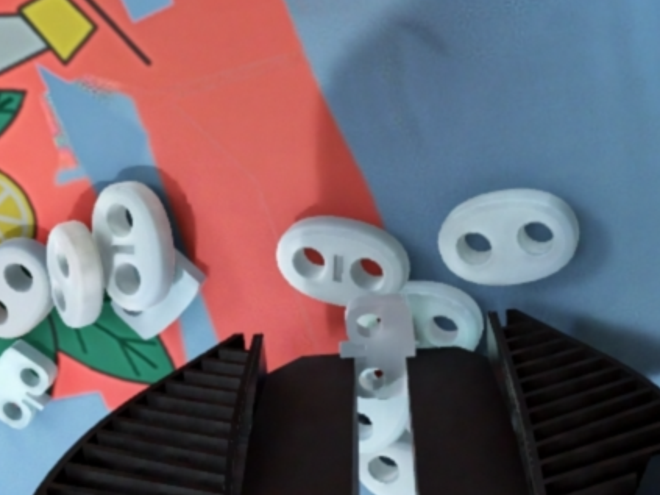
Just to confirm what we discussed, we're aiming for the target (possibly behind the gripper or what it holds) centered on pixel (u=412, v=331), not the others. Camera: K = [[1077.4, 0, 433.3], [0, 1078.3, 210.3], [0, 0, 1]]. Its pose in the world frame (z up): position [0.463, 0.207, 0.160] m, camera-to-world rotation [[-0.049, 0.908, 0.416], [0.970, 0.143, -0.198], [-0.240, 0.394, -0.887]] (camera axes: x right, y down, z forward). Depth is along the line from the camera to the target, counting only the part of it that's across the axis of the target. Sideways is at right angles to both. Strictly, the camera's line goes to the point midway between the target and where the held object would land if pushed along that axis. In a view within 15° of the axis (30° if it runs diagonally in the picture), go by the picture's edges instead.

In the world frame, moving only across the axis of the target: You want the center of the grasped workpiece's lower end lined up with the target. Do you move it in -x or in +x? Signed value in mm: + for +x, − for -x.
-0.3
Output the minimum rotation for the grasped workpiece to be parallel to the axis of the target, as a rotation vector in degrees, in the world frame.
[18, 0, 0]
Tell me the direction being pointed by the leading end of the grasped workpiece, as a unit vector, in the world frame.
[0.00, -0.31, -0.95]
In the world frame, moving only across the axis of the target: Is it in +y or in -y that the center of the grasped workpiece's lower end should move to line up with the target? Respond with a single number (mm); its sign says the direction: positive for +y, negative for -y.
4.8
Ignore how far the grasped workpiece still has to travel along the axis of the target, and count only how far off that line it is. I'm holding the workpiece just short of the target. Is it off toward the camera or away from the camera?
It's off away from the camera.
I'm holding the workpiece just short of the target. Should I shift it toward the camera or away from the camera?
I should shift it toward the camera.
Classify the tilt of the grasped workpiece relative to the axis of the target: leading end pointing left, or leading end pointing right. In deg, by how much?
16.7° left
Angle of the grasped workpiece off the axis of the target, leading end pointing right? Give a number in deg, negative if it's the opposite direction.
-16.7
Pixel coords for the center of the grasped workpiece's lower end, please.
(377, 342)
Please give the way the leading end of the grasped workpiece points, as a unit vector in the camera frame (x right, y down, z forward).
[-0.07, -0.42, 0.91]
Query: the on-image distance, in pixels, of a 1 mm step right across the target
6.0
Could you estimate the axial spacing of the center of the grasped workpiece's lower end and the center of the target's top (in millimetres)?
4.5
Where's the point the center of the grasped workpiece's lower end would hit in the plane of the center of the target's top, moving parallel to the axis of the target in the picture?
(385, 328)
